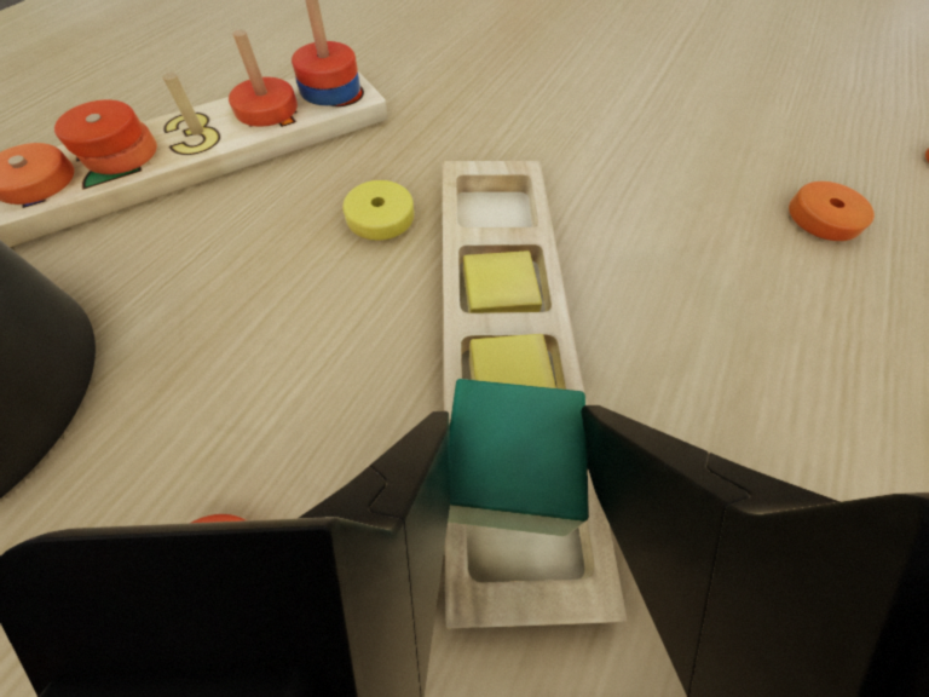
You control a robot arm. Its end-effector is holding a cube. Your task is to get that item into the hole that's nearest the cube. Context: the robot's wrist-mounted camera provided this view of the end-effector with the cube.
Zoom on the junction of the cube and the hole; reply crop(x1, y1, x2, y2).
crop(330, 380, 630, 680)
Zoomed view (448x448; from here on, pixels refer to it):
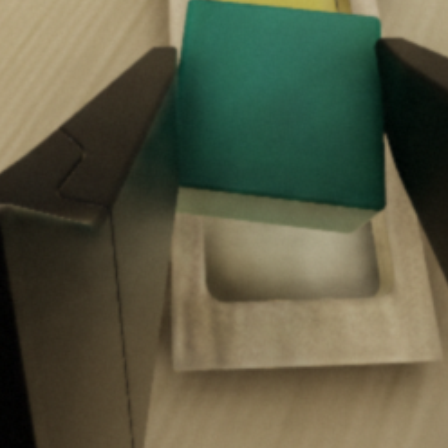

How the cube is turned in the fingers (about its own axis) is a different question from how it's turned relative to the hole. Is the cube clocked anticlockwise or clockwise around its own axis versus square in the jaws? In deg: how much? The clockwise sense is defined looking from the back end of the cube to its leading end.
9° clockwise

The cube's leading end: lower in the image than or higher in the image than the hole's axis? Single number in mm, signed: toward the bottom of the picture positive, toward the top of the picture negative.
-7.1

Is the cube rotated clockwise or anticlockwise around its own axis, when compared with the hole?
Clockwise

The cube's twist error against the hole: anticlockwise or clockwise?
The twist error is clockwise.

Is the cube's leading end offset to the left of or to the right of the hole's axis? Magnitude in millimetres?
8.0 mm left

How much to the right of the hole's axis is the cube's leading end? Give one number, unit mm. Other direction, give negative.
-8.0
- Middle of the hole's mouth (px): [292, 199]
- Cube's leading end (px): [266, 135]
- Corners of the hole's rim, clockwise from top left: [199, 114], [367, 110], [398, 297], [205, 303]
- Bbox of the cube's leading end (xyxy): [168, 50, 354, 235]
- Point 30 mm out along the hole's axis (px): [315, 168]
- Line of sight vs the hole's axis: 13°
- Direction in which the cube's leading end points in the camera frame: [0.00, 0.52, 0.86]
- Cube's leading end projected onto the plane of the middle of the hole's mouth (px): [255, 166]
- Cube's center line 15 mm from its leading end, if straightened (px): [275, 112]
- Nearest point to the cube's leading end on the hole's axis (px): [311, 174]
